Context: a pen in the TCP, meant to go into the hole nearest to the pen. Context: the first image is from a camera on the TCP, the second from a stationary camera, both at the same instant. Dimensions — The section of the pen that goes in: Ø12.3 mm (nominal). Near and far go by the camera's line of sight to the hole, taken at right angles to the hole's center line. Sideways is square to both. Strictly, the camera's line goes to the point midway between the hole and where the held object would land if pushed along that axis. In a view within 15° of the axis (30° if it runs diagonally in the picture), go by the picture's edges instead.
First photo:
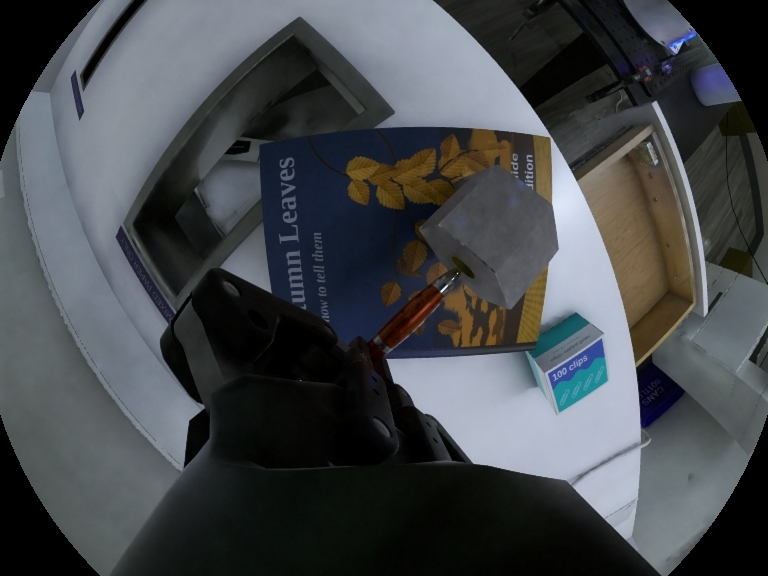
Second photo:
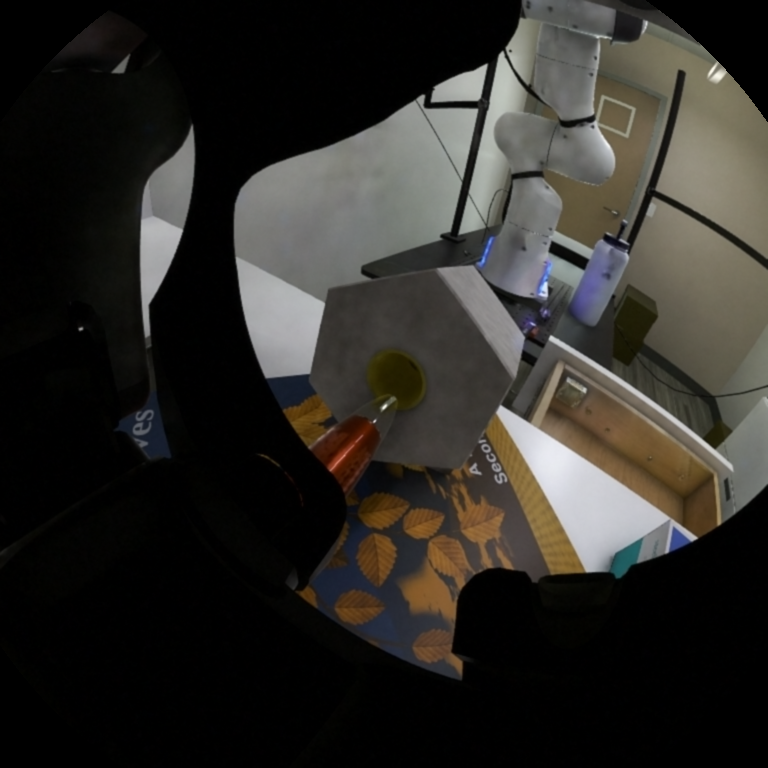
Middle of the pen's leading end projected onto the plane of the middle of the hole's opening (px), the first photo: (460, 268)
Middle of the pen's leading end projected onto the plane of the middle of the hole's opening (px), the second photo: (392, 398)

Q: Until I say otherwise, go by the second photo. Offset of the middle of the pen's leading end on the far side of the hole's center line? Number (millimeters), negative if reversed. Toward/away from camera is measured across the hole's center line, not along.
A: 4

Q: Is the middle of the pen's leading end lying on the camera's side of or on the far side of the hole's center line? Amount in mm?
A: Far side, 4 mm
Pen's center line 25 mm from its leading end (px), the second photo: (338, 458)

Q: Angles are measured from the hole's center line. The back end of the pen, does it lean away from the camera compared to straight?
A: Yes

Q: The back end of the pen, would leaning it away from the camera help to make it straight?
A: No
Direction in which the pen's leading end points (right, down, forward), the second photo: [0.47, -0.47, 0.74]
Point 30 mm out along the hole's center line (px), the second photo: (328, 435)
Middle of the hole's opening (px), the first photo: (463, 267)
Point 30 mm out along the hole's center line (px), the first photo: (420, 311)
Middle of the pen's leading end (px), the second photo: (391, 399)
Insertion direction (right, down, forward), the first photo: [0.70, -0.71, 0.00]

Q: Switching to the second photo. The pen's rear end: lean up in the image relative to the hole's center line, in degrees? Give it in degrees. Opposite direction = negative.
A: -4.1
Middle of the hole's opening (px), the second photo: (395, 380)
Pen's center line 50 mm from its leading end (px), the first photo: (389, 336)
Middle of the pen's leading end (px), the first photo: (459, 269)

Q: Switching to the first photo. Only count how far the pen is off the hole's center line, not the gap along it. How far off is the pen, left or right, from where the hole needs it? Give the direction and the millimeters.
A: 1 mm left

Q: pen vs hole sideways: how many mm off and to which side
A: 1 mm, left
